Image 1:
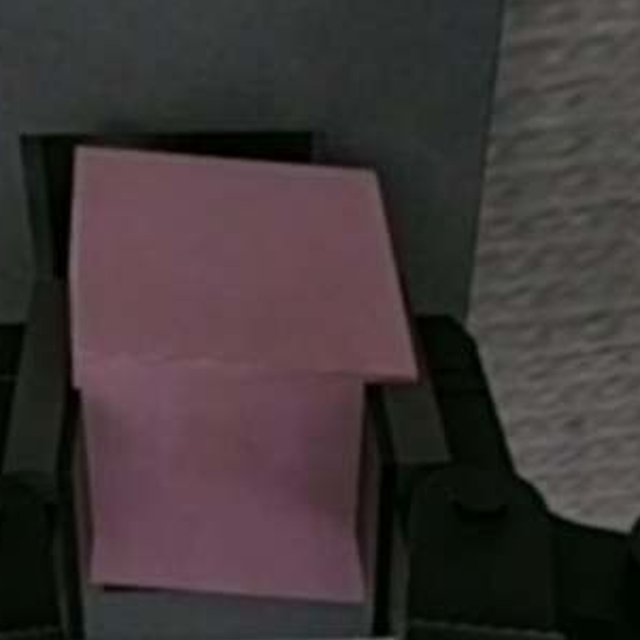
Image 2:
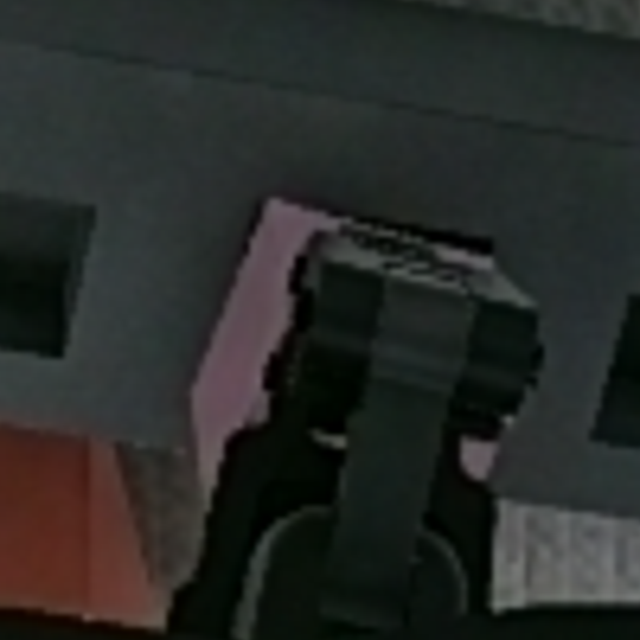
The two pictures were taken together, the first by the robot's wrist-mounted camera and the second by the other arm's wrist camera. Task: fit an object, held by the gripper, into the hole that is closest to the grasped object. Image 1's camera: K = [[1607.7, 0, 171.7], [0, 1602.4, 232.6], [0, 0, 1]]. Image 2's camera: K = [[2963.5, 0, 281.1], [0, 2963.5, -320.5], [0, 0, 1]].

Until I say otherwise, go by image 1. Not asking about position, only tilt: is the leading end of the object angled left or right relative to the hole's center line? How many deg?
0 degrees

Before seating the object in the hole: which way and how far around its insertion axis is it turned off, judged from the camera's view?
clockwise 7°

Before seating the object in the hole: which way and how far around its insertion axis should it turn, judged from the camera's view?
counterclockwise 7°

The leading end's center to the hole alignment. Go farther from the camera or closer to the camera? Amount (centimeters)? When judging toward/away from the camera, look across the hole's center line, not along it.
0.3 cm farther

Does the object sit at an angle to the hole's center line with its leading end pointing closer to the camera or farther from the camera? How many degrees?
1 degree farther
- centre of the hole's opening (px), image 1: (177, 251)
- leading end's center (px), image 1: (213, 274)
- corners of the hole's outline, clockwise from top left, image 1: (19, 134), (329, 126), (320, 355), (43, 362)
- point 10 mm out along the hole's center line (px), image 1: (178, 303)
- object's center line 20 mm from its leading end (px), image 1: (217, 388)
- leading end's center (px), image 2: (341, 327)
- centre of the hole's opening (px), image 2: (348, 326)
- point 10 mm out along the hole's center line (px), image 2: (353, 361)
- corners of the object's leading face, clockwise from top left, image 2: (266, 194), (493, 259), (413, 455), (190, 394)
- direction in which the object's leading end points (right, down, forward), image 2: [-0.05, -0.32, 0.95]
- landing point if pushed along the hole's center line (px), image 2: (336, 299)
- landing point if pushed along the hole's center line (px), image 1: (211, 233)

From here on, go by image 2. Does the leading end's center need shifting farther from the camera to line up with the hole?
yes

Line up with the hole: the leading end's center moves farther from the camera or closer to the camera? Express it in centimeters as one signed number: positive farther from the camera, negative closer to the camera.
0.5
